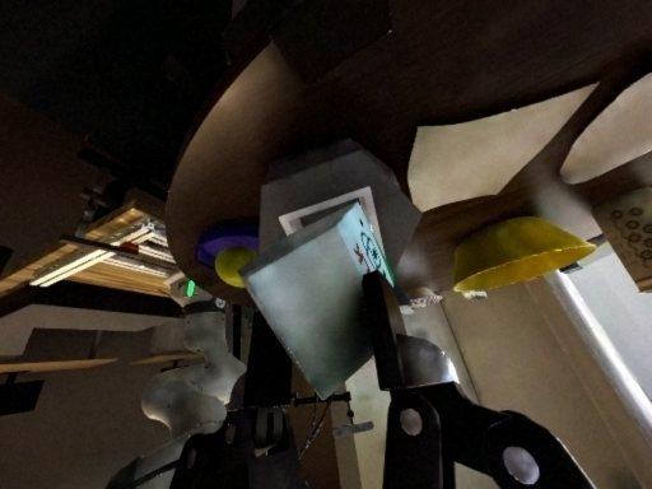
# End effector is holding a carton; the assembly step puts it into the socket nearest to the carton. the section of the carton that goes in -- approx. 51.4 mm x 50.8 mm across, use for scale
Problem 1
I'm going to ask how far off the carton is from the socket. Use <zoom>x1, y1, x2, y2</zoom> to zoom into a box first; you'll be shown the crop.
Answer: <zoom>240, 170, 510, 440</zoom>
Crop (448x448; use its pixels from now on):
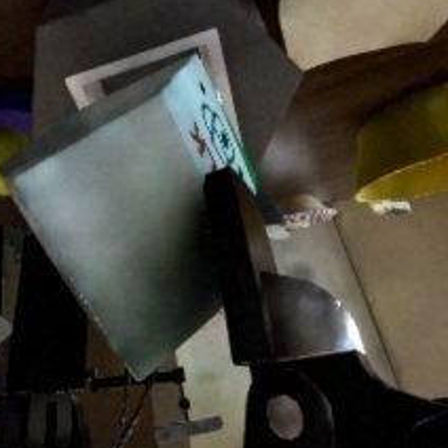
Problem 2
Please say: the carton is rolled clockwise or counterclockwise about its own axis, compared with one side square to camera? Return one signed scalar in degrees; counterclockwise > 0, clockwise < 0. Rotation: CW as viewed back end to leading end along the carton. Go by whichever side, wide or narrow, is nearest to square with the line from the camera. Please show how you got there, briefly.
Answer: Across its leading end, its midline runs from [135, 81] to [195, 196]
Square to the camera, that would run from [109, 107] to [226, 175]
So it's rolled about 35° clockwise
Final answer: -35
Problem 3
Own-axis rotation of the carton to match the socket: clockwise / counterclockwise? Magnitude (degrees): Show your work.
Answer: Across its leading end, its midline runs from [135, 81] to [195, 196]
Matched to the socket, that would run from [148, 76] to [183, 199]
So it's rolled about 12° counterclockwise
Final answer: clockwise, 12°
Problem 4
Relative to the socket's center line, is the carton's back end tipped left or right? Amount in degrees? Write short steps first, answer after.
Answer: Leading end at [166, 141]
50 mm back along its center line: [124, 214]
If it were straight, that would be at [190, 251]
The difference has a component of 56.0 px left
At about 3.79 px/mm, that's 56.0 / 3.79 = 14.8 mm
Its back end leans asin(14.8 / 50) = 17° that way, so its leading end points right
Final answer: left, 17°
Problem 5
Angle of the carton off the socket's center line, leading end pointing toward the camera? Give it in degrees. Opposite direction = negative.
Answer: -17
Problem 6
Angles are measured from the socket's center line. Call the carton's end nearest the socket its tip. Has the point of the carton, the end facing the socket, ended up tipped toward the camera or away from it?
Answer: Away from it
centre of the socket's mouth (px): [161, 118]
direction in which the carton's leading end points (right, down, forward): [0.28, -0.34, 0.90]
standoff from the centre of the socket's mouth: 17.4 mm
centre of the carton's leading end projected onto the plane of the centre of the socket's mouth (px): [161, 116]
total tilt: 24°
